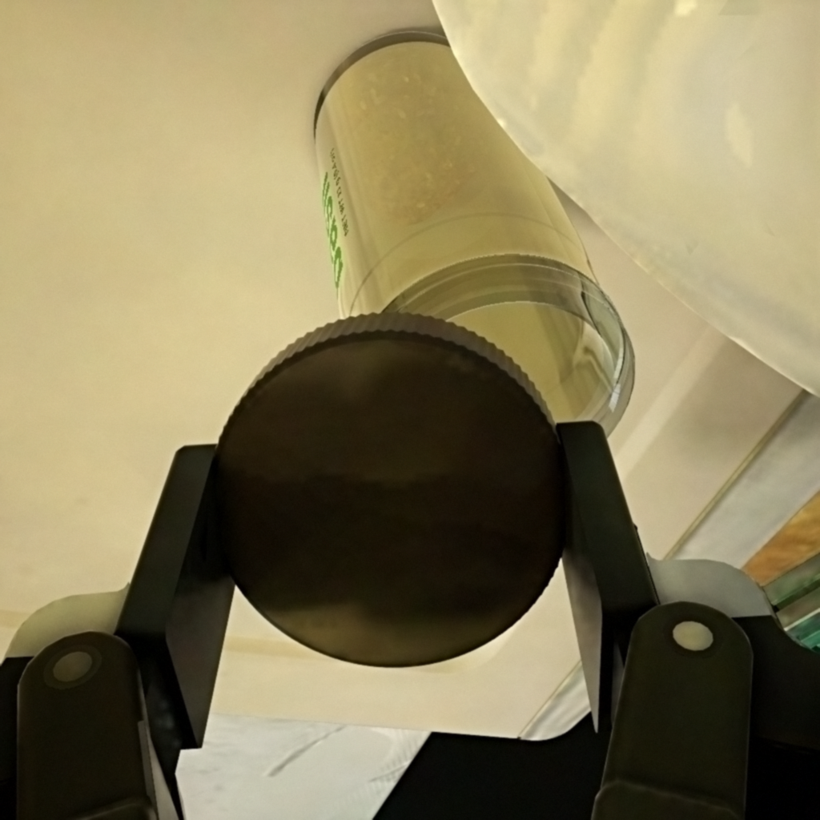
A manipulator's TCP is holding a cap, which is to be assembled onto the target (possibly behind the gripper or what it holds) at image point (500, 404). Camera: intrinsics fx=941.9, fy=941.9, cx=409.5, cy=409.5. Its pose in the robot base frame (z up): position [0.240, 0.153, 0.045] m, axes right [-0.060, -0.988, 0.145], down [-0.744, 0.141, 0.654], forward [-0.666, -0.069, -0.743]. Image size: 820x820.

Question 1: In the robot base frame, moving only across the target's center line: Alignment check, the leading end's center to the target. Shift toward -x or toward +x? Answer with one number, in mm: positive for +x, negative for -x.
1.3

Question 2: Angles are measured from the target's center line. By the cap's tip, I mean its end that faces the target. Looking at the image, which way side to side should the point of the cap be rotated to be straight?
Left

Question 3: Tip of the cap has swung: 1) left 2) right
2

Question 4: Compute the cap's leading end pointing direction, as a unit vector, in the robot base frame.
[-0.42, -0.14, -0.89]

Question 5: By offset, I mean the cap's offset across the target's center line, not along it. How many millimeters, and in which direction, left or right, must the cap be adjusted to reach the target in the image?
19.0 mm, right

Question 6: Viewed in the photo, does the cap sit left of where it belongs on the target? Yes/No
Yes

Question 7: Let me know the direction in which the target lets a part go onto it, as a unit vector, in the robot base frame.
[0.00, 0.00, -1.00]

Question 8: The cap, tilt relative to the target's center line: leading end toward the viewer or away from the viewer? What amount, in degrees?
Away, 26 deg

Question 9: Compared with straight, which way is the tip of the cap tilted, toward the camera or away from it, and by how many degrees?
Away from the camera, 26°

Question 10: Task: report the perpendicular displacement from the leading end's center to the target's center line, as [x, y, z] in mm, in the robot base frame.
[1.3, -19.1, 0.0]
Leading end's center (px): (393, 477)
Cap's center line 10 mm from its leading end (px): (389, 502)
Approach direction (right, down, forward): [-0.14, -0.65, 0.74]
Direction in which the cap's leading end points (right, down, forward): [0.04, -0.29, 0.96]
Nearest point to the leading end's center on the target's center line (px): (516, 453)
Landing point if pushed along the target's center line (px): (384, 426)
